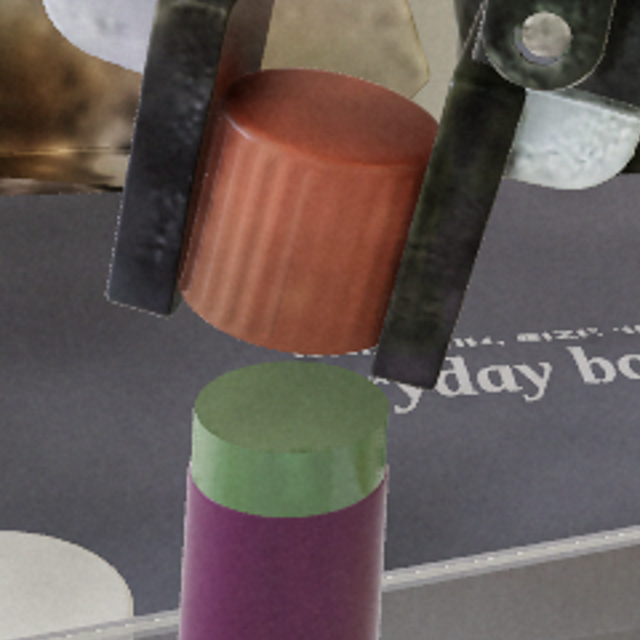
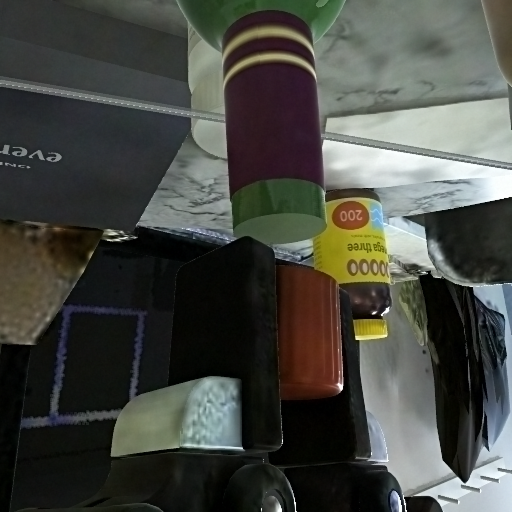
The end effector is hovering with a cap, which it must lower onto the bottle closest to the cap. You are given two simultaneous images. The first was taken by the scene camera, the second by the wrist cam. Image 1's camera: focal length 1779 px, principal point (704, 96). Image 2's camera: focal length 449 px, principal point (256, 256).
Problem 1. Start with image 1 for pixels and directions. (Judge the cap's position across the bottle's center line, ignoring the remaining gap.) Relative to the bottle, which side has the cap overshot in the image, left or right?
Left

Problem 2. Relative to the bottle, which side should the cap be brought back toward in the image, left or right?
Right

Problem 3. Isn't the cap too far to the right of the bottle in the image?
No

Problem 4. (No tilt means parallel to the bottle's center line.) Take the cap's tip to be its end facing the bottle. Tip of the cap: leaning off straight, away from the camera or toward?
Away

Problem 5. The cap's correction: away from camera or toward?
Toward the camera.

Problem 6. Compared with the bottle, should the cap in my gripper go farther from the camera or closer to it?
It should go closer to the camera.

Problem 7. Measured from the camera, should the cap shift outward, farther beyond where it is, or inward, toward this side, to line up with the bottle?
Inward

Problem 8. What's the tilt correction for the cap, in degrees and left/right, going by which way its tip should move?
9.7° right

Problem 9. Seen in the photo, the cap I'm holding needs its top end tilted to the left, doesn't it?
Yes

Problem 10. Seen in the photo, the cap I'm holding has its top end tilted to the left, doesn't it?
No
